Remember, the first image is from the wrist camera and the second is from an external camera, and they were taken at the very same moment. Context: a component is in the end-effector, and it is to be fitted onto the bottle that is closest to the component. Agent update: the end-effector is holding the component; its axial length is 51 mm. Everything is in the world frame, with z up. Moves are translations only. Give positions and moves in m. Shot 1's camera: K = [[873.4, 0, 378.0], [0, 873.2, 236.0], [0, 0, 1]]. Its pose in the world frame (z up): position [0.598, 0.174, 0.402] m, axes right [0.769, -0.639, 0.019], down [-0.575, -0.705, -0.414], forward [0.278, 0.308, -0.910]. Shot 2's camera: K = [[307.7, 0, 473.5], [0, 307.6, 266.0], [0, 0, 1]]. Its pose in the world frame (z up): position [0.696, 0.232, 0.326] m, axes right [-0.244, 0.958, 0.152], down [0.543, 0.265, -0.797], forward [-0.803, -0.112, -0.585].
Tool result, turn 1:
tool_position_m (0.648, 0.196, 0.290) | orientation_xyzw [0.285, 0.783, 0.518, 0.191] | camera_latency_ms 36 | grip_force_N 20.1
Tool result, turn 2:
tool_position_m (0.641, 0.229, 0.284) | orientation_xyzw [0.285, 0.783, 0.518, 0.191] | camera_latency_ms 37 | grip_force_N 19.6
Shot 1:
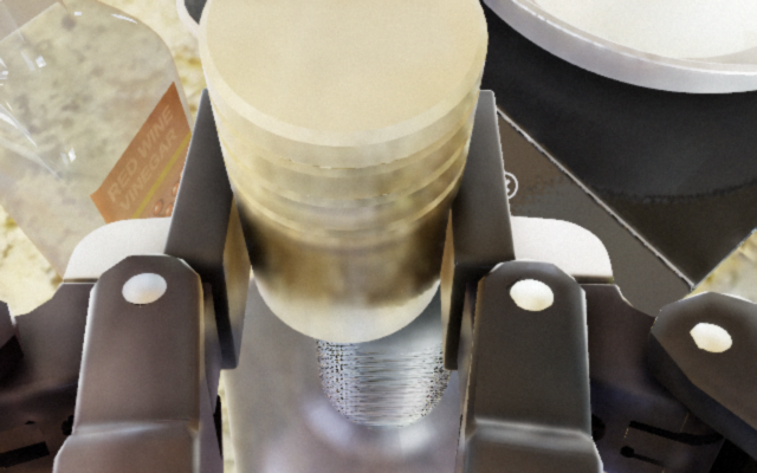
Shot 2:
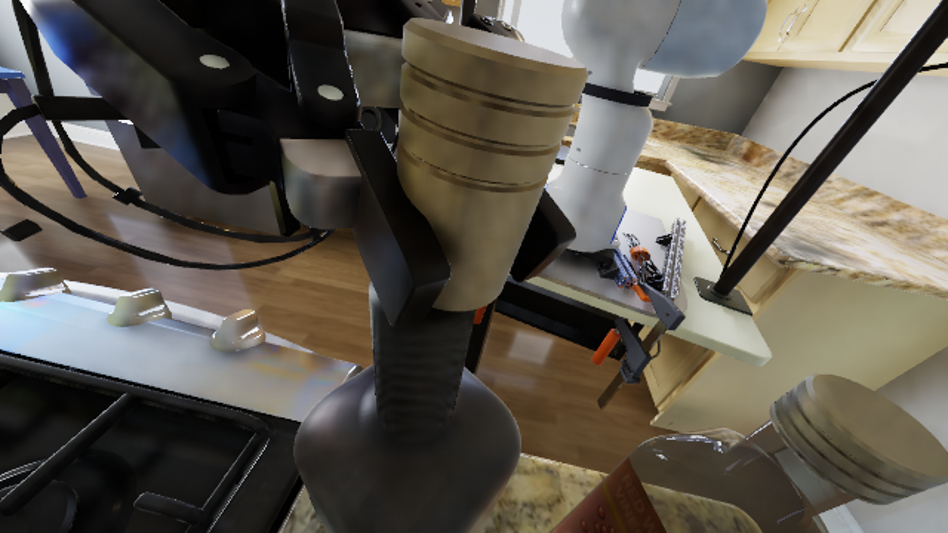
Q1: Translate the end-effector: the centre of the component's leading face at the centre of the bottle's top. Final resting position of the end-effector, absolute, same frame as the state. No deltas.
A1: (0.646, 0.224, 0.280)
